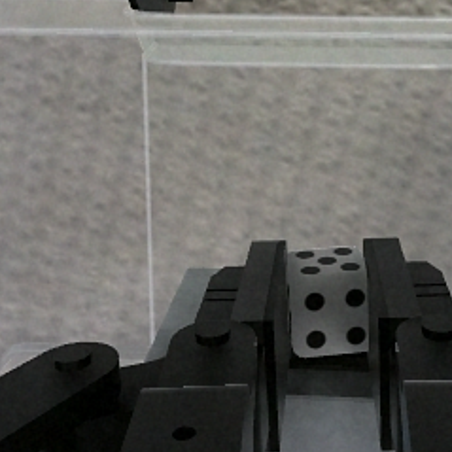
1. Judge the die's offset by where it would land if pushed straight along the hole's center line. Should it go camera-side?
No.
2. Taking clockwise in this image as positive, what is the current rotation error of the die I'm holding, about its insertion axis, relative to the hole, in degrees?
-10.2°
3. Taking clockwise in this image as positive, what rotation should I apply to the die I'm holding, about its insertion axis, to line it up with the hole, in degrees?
+10.2°
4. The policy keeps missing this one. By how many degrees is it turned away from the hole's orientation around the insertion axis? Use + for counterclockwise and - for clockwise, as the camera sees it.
10.2°
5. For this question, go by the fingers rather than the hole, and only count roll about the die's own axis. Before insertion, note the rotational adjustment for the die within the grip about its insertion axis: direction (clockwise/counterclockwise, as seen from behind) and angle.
Clockwise, 9.0°
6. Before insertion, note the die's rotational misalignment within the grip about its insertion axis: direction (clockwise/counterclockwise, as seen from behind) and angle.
Counterclockwise, 9.0°
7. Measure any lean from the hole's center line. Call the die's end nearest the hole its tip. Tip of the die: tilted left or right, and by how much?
Right by 3.1°
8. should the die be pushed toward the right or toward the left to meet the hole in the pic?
toward the right
